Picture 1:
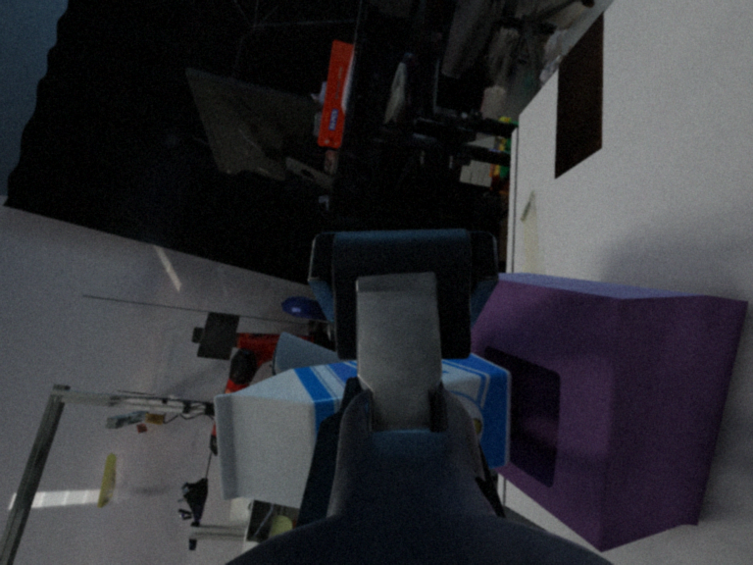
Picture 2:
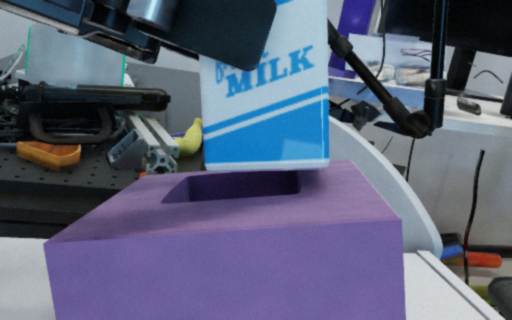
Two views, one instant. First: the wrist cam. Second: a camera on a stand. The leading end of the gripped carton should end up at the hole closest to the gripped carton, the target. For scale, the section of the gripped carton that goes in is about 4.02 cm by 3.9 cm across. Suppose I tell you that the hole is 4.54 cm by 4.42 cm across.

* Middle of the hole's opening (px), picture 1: (515, 411)
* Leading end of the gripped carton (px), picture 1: (484, 401)
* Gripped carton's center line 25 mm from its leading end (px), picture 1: (431, 410)
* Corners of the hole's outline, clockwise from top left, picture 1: (484, 344), (562, 374), (553, 493), (479, 440)
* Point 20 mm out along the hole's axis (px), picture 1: (473, 418)
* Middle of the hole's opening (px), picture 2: (236, 183)
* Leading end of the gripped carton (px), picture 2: (269, 164)
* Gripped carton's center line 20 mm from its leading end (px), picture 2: (267, 106)
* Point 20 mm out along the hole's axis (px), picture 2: (230, 127)
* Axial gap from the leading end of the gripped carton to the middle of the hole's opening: 0.006 m
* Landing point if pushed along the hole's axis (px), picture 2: (270, 181)
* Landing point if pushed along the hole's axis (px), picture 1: (496, 399)
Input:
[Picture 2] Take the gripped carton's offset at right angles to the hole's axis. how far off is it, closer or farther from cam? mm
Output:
closer, 2 mm
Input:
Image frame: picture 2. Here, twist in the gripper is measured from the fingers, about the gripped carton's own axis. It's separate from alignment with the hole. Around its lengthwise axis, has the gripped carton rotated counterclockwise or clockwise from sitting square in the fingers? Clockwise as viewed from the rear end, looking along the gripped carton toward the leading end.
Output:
Clockwise
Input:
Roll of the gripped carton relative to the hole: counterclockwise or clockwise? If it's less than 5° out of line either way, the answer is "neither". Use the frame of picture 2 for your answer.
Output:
neither
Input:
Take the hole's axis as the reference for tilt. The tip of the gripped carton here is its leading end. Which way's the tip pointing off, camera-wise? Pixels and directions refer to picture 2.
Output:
Toward the camera.
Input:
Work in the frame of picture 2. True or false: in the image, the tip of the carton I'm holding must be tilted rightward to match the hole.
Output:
True
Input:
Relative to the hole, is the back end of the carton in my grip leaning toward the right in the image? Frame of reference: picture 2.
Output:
Yes
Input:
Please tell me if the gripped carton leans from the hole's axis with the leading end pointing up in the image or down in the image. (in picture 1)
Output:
Up
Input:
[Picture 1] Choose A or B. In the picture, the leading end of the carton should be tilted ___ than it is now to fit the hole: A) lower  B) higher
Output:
A
